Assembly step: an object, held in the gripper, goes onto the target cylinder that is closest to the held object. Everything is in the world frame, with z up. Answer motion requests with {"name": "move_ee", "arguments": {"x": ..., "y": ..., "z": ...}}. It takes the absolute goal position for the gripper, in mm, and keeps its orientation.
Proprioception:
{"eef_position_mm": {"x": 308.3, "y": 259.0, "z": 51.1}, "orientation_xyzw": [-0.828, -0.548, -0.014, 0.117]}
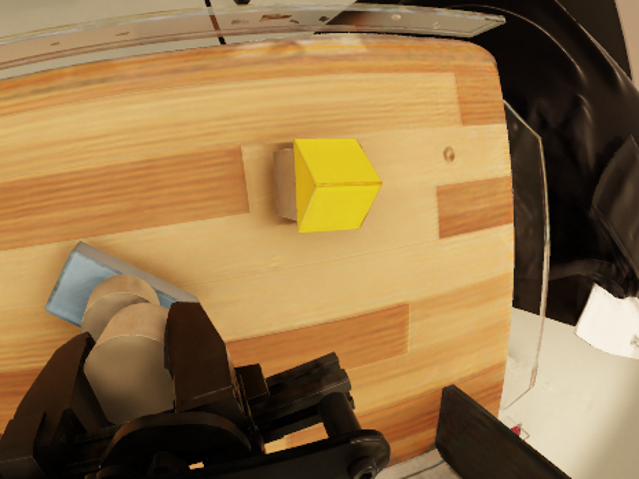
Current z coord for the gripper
51.1 mm
